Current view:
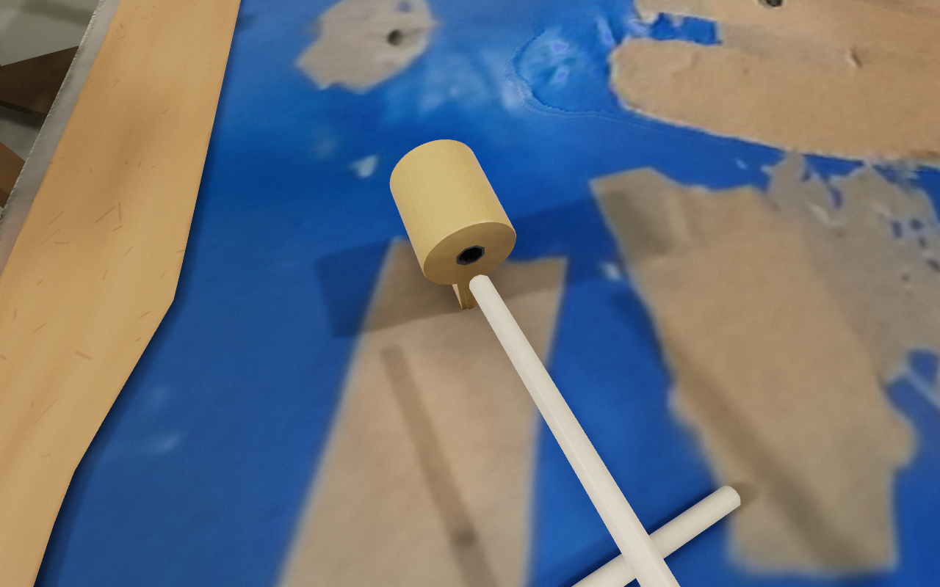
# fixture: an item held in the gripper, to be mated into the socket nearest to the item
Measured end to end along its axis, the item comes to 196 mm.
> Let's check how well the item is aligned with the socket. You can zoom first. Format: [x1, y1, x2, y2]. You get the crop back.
[430, 210, 580, 360]
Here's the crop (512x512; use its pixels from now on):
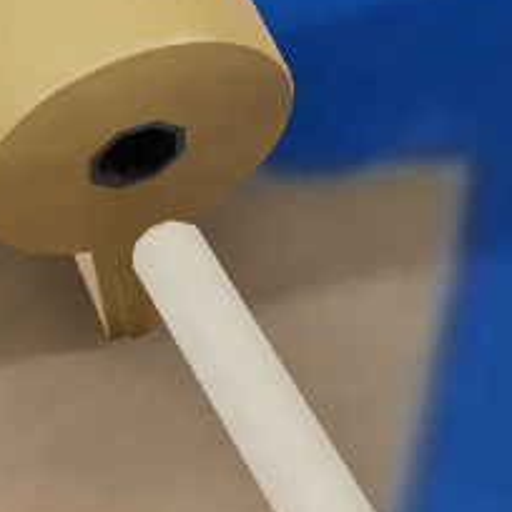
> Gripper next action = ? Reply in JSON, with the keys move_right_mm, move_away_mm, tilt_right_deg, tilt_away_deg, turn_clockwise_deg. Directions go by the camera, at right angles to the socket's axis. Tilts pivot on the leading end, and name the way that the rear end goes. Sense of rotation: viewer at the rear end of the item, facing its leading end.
{"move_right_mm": 1.3, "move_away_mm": 1.6, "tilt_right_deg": -6, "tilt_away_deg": 1, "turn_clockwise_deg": 0}
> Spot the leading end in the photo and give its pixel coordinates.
x=159, y=237
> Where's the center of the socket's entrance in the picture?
x=137, y=155
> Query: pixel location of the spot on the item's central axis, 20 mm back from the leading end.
x=268, y=420
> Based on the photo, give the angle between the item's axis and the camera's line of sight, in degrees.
61 degrees
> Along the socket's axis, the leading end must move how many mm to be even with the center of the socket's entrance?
10 mm
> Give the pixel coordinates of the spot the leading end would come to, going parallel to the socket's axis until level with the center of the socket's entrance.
x=120, y=153
